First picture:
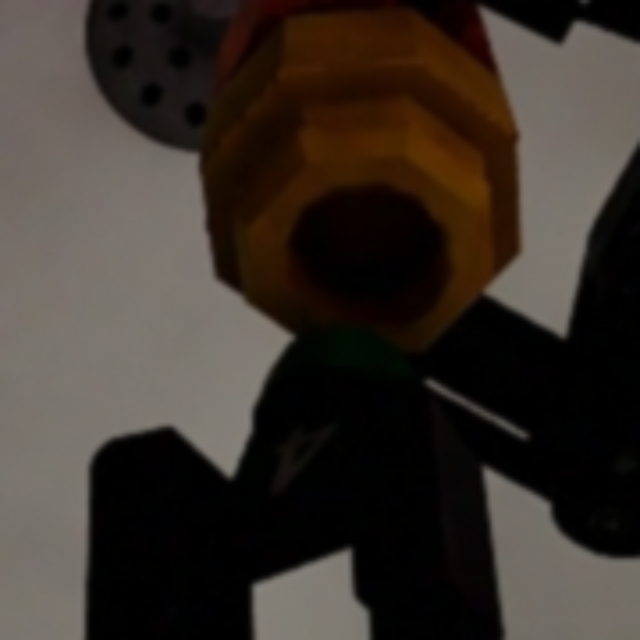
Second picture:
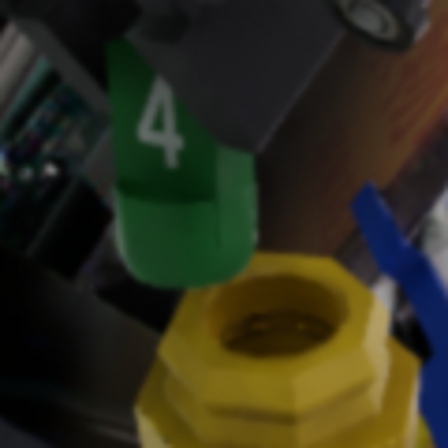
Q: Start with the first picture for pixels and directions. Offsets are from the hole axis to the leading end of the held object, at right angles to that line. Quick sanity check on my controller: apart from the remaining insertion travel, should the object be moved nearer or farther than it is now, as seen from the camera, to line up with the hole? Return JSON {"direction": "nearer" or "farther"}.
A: {"direction": "nearer"}
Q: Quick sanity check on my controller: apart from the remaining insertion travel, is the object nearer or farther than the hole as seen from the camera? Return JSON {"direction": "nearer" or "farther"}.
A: {"direction": "farther"}
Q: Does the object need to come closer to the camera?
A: Yes.
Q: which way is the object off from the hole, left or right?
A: left
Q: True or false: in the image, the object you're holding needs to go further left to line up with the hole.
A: False
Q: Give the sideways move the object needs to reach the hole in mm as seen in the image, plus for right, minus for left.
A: +2.2 mm
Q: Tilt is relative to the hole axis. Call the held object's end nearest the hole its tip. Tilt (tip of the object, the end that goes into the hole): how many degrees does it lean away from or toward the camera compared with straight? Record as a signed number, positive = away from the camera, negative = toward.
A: 7°
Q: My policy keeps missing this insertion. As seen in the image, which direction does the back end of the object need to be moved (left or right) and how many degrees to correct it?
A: Right, 9 degrees
